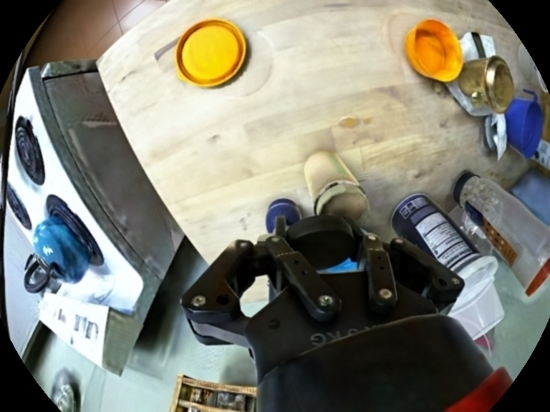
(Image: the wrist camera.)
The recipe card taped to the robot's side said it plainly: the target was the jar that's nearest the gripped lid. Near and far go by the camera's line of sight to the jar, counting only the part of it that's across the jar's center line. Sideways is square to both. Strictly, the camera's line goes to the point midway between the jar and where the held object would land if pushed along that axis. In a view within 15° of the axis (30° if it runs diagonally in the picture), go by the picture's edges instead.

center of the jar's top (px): (344, 214)
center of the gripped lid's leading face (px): (318, 238)
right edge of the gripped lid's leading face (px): (351, 229)
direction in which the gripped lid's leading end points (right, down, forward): [0.02, -0.68, 0.73]
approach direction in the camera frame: [0.03, -0.54, 0.84]
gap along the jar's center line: 20.8 mm
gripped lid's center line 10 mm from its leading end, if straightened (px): (319, 248)
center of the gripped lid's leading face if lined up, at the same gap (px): (351, 231)
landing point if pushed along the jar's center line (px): (314, 221)
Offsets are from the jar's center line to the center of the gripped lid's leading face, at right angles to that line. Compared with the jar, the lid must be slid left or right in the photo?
Right
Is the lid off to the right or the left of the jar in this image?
The left
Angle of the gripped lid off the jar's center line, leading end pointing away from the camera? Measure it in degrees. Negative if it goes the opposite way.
-9.3
